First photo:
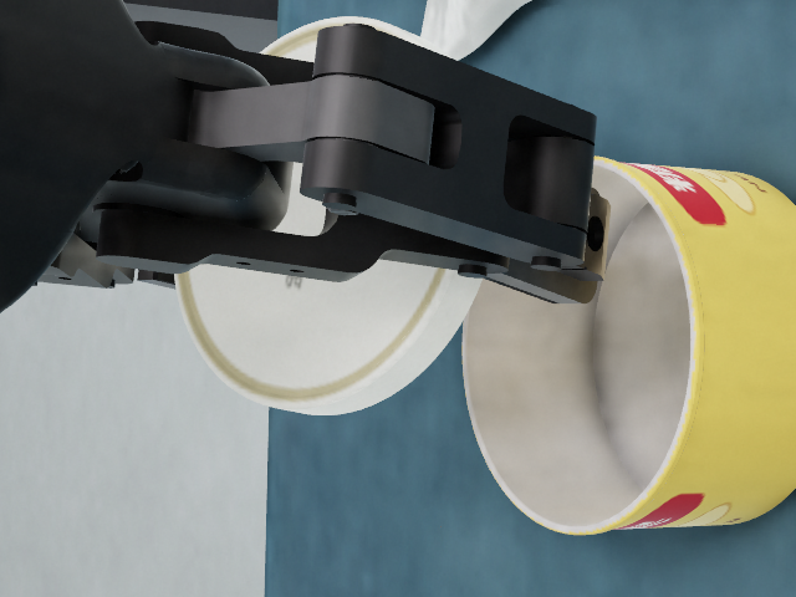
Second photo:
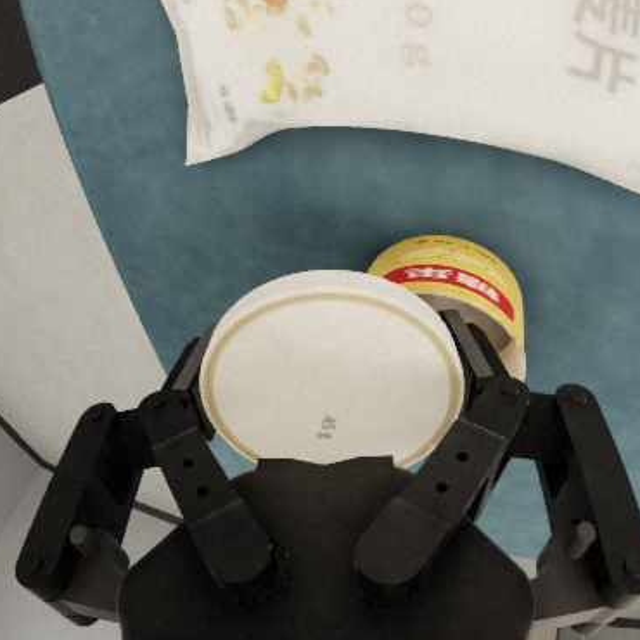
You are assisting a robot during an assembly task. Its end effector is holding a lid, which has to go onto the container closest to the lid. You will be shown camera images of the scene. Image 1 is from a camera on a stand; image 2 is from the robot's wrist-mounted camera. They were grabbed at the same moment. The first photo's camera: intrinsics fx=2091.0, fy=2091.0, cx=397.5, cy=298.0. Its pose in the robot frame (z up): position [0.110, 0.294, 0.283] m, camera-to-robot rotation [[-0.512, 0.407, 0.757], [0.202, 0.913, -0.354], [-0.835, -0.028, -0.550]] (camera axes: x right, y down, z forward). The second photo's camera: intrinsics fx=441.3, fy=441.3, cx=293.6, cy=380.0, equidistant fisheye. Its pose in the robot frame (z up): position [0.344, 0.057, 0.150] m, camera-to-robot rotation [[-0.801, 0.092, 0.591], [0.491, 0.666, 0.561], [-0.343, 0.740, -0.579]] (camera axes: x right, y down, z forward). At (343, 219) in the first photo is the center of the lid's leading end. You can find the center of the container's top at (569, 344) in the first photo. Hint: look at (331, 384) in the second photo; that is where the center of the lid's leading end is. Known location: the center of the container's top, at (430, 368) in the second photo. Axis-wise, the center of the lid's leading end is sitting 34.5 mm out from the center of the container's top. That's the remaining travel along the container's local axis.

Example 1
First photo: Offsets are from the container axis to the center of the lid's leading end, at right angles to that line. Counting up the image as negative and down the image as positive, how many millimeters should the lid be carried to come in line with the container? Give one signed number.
+22 mm
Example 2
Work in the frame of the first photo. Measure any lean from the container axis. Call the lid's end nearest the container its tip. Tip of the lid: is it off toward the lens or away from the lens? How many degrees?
Away from the lens, 15.6°
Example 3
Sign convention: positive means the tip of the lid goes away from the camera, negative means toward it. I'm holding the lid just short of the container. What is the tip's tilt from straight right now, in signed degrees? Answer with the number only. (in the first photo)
15.6
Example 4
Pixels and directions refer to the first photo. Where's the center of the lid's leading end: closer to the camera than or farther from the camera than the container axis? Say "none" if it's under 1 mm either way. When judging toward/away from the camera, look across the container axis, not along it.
Farther
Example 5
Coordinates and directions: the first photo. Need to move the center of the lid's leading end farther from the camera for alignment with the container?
No
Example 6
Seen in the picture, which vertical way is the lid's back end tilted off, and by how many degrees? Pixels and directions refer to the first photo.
Up, 8.9°
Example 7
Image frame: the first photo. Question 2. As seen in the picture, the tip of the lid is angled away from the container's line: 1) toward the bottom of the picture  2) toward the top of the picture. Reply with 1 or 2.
1
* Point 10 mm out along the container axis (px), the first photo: (527, 343)
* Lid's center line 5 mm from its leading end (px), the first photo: (325, 214)
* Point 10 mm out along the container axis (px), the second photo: (426, 388)
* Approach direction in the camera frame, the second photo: [0.34, -0.74, 0.58]
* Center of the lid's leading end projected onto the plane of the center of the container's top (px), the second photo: (360, 309)
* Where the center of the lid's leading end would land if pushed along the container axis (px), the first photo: (489, 228)
